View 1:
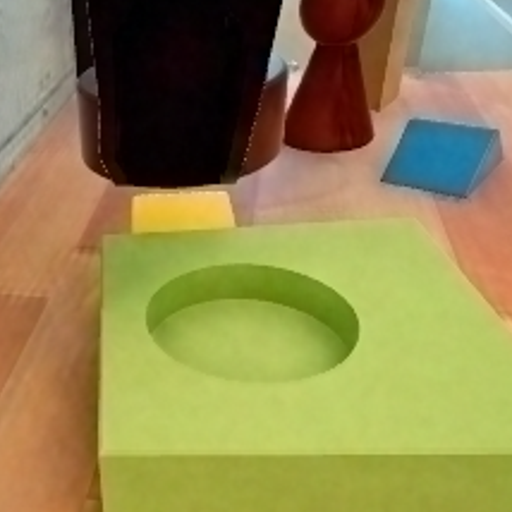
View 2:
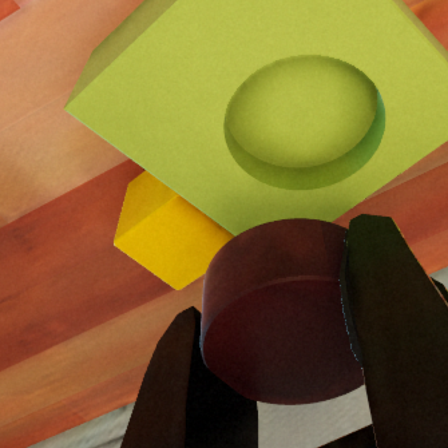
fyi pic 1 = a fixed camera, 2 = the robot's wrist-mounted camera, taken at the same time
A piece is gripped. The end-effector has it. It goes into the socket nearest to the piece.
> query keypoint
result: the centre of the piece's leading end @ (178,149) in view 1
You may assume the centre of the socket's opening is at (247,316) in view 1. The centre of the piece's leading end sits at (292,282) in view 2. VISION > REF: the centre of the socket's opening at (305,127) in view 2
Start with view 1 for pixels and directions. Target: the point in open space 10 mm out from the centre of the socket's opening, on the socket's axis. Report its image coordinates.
(250,275)
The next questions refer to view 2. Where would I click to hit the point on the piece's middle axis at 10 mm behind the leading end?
(297,320)
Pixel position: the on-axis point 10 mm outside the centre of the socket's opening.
(309,150)
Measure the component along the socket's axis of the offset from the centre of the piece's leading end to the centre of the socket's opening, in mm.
30.2
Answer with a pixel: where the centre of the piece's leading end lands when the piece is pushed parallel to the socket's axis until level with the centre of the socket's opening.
(283,194)
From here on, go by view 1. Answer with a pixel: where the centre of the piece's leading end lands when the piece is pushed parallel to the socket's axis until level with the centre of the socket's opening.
(177,270)
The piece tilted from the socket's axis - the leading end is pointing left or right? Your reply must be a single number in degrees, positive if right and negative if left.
0.6
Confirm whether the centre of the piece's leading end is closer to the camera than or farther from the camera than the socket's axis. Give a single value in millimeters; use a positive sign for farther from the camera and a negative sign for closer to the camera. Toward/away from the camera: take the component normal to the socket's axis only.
17.1
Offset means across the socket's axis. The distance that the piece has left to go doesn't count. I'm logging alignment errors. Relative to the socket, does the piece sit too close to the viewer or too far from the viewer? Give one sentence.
It sits too far from the viewer.
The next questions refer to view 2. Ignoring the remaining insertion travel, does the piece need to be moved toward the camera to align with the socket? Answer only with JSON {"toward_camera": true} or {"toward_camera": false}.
{"toward_camera": true}
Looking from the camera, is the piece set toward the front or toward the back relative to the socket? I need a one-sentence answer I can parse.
It is set toward the back.
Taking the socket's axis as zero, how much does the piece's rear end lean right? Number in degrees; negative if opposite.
0.3
